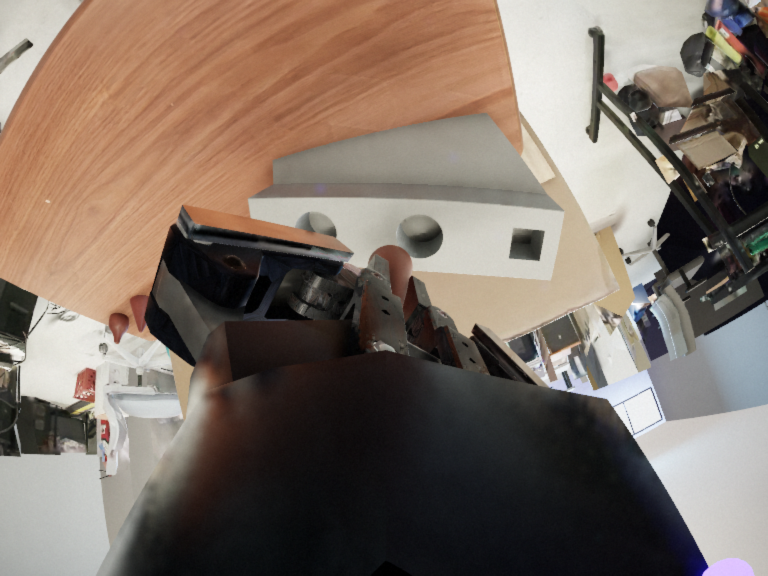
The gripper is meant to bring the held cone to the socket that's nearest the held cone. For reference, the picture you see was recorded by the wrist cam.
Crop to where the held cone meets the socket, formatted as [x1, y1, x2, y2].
[310, 230, 460, 380]
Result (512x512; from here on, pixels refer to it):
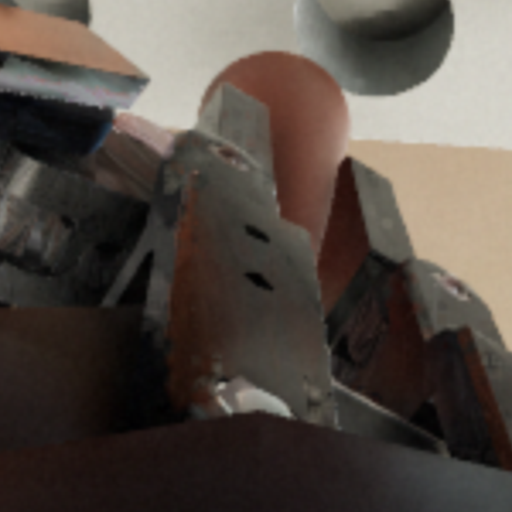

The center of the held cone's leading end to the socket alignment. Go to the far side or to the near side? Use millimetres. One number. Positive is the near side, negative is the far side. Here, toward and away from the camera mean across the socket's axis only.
8.0

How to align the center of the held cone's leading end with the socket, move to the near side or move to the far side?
near side

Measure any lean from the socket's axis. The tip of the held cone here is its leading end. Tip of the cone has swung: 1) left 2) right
1

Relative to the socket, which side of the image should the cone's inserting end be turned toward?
Right

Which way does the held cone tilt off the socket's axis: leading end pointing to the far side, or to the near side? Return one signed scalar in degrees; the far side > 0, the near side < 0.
13

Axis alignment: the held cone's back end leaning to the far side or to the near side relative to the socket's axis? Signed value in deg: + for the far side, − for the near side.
-13

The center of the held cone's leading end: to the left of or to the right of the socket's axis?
left
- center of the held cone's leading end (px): (273, 126)
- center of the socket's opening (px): (373, 24)
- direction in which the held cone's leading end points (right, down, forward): [0.00, -0.32, 0.95]
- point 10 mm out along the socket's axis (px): (369, 44)
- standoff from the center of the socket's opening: 33.9 mm
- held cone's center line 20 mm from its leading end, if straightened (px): (253, 186)
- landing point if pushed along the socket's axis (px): (300, 45)
